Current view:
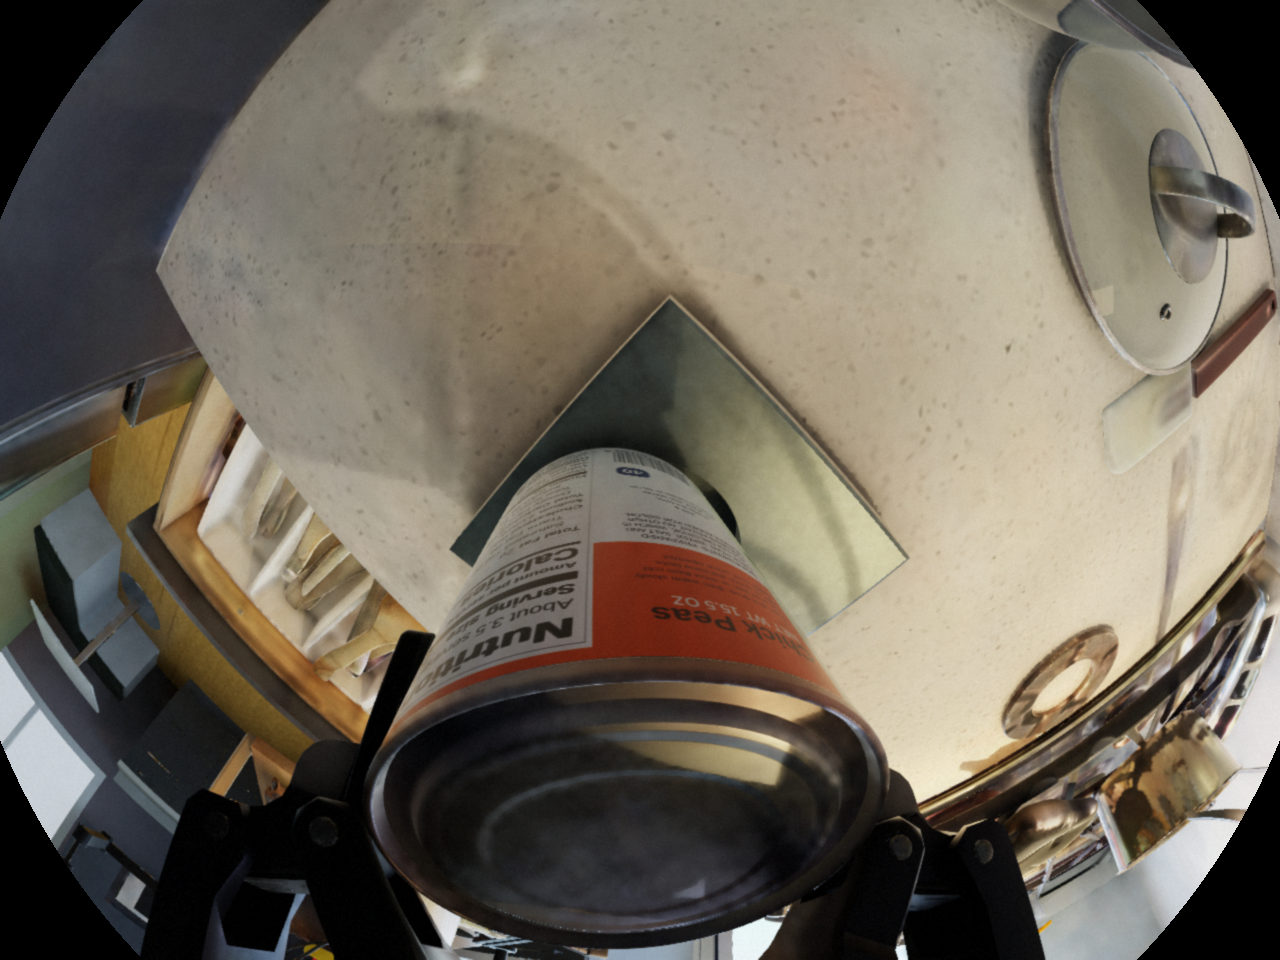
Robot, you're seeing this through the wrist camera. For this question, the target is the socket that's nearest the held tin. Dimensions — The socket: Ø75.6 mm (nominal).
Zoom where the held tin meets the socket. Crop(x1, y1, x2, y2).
crop(240, 240, 960, 960)
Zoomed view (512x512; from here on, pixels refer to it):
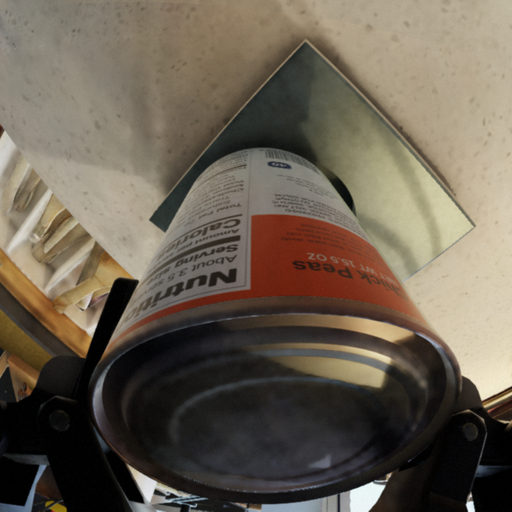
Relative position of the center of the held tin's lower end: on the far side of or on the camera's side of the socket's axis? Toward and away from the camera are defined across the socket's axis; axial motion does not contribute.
camera's side
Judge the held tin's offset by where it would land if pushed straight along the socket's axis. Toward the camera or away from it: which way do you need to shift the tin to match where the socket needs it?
Away
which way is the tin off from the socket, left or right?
left
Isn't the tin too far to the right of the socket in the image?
No
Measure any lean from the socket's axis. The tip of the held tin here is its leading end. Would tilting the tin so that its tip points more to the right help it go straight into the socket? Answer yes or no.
yes
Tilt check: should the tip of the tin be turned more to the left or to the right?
right
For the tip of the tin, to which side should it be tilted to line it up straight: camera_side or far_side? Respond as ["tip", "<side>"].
["tip", "camera_side"]
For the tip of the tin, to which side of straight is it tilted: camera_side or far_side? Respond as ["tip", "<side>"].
["tip", "far_side"]
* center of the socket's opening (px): (280, 223)
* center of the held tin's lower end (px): (262, 225)
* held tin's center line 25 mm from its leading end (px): (263, 250)
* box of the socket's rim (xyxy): [207, 153, 356, 279]
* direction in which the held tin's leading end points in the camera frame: [-0.09, -0.25, 0.96]
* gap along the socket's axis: 9.5 mm
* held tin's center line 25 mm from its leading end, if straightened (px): (254, 258)
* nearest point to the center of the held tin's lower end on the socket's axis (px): (279, 234)
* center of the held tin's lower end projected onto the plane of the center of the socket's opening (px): (264, 214)
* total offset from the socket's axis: 9.5 mm
